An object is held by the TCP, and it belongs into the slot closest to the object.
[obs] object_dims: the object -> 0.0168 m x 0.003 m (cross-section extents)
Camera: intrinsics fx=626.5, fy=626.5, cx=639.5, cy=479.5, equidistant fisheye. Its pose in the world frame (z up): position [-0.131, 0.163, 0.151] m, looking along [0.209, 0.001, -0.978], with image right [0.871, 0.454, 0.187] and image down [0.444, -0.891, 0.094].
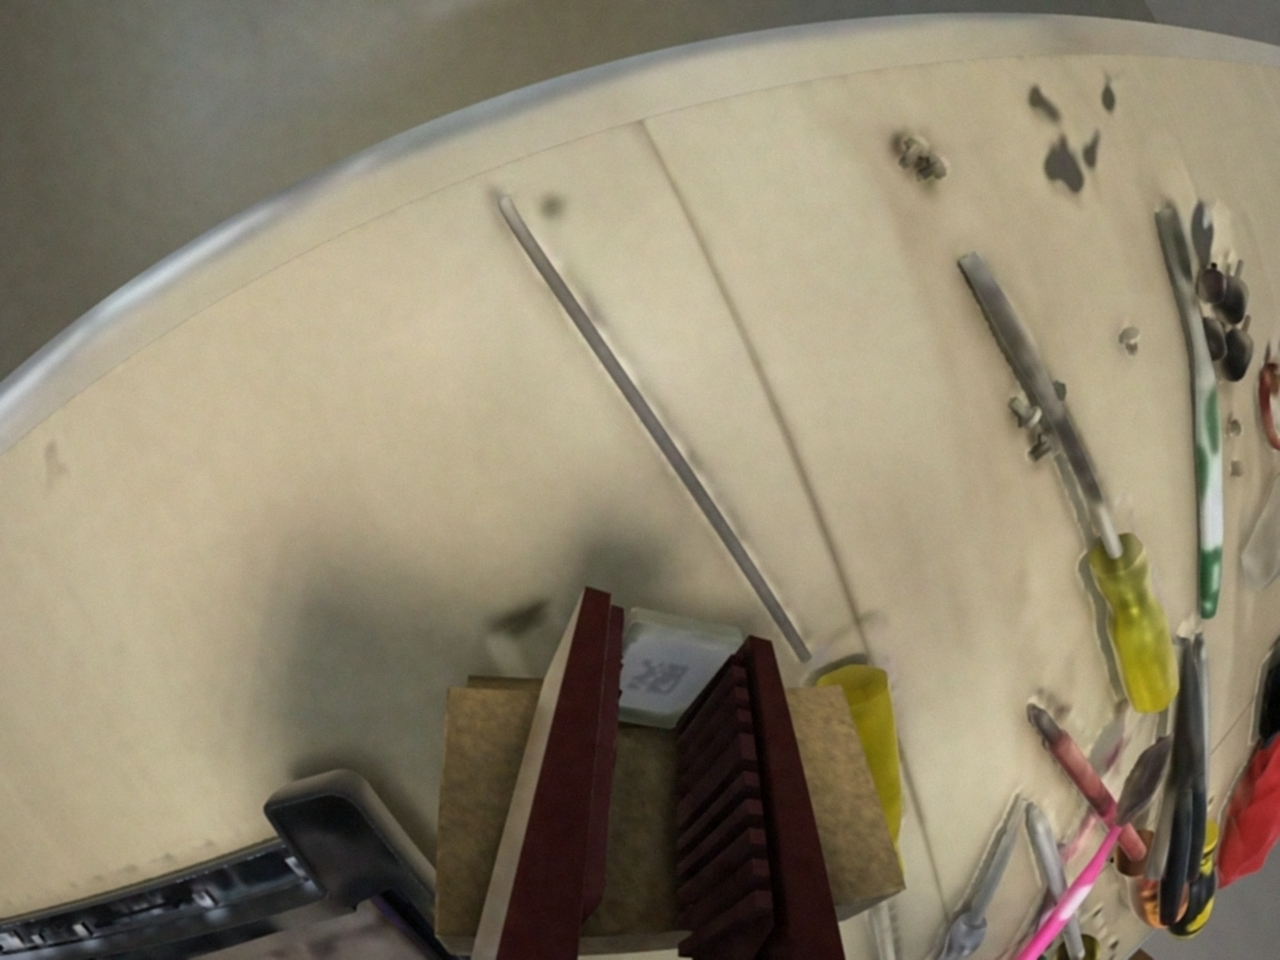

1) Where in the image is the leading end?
(626, 716)
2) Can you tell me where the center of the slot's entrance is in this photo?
(624, 718)
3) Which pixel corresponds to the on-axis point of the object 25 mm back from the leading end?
(688, 627)
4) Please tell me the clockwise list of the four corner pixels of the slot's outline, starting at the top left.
(572, 709), (673, 709), (676, 727), (573, 728)
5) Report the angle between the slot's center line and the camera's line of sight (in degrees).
30 deg
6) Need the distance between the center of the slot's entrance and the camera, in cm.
10.8 cm
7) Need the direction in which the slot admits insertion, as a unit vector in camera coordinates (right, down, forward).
[-0.17, 0.76, 0.62]
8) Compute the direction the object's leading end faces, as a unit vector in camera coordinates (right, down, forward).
[-0.36, 0.75, 0.56]
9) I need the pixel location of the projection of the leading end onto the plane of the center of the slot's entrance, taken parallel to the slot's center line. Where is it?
(624, 722)
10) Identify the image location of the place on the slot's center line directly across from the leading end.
(626, 713)
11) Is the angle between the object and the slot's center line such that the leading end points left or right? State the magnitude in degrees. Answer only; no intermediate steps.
left, 10 deg
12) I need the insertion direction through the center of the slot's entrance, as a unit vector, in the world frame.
[0.32, -0.76, -0.57]
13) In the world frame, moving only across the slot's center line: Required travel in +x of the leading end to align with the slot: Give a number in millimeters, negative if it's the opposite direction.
0
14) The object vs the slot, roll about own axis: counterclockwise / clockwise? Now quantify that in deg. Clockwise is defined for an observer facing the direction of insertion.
clockwise, 4 deg
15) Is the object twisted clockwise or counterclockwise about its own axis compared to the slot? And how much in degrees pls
clockwise, 4 deg
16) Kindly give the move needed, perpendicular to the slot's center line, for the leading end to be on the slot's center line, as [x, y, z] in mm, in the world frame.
[0.1, 0.4, -0.5]
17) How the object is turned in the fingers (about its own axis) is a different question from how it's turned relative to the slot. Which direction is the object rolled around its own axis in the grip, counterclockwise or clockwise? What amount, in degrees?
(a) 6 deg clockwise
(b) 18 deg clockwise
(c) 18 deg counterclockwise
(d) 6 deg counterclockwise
d
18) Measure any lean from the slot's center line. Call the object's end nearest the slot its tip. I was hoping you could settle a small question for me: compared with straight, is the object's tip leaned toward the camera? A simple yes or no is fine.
Yes
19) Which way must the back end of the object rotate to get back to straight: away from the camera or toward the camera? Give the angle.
Toward the camera, 5°
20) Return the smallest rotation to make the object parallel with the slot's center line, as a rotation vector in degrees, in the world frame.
[3, -6, 9]
